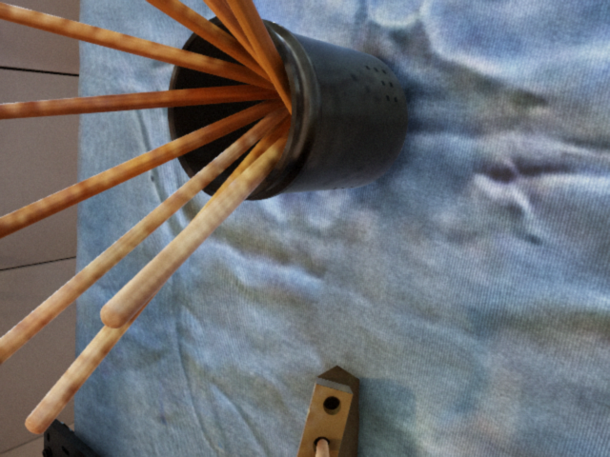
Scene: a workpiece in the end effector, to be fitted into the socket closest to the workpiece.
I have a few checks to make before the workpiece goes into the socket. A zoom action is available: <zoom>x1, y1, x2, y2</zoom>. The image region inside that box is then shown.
<zoom>290, 357, 390, 457</zoom>
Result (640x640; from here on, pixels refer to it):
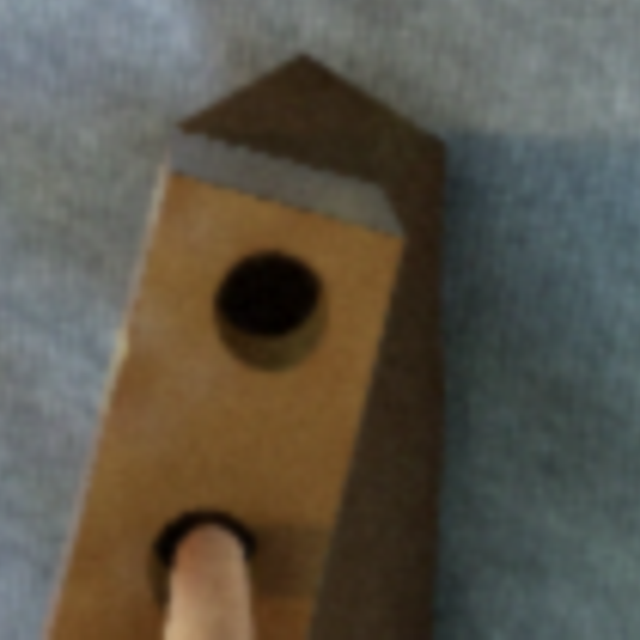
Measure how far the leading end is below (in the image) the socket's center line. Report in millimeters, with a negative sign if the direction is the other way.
-1.0
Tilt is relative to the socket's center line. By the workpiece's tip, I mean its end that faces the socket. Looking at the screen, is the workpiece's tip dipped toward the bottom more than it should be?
Yes
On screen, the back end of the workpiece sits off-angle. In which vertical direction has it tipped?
Up
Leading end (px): (210,560)
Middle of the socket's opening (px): (205,571)
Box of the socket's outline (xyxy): [147, 509, 264, 633]
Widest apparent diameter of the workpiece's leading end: 74 px
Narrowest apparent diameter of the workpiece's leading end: 69 px
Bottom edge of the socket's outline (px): (206,633)
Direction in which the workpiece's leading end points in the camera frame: [0.03, 0.24, 0.97]
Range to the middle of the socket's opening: 30.6 cm
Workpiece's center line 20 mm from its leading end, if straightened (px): (212,617)
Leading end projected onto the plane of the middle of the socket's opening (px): (210,558)
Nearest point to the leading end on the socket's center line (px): (205,573)
